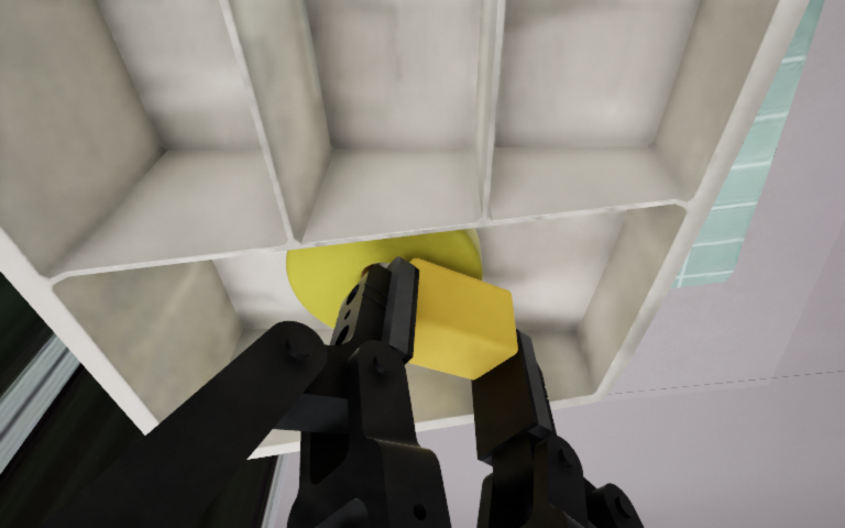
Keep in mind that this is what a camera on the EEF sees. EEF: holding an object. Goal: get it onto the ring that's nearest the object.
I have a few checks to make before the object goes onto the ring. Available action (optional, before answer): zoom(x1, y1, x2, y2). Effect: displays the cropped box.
zoom(200, 10, 710, 520)
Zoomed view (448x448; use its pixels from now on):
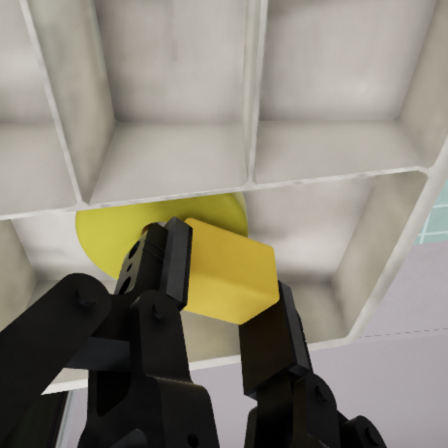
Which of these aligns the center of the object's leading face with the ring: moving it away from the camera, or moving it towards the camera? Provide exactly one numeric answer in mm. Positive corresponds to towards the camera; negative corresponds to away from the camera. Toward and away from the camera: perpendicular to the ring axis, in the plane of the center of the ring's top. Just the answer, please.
-2.0
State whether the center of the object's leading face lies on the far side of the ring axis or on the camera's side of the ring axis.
camera's side
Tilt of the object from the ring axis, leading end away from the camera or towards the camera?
towards
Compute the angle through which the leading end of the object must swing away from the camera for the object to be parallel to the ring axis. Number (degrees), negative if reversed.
10
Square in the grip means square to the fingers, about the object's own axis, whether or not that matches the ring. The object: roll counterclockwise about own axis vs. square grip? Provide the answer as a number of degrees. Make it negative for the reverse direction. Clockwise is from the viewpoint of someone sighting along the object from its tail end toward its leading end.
7
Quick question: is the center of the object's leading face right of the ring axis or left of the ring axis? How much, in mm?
right, 20.5 mm
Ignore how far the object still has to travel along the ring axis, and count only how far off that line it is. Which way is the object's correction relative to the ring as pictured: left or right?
Left
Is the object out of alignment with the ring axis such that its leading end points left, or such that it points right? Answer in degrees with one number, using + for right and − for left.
-1
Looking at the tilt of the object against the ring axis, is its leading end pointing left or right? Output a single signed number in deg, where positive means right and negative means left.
-1
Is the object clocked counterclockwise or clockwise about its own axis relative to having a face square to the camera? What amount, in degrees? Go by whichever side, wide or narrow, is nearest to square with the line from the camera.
clockwise, 31°
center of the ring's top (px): (161, 240)
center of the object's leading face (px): (216, 247)
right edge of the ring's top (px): (246, 245)
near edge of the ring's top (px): (161, 170)
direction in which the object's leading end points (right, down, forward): [0.03, -0.79, 0.62]
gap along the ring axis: 3.8 mm
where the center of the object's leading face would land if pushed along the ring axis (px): (216, 240)
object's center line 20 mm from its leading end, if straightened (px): (216, 290)
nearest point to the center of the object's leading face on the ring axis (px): (160, 247)
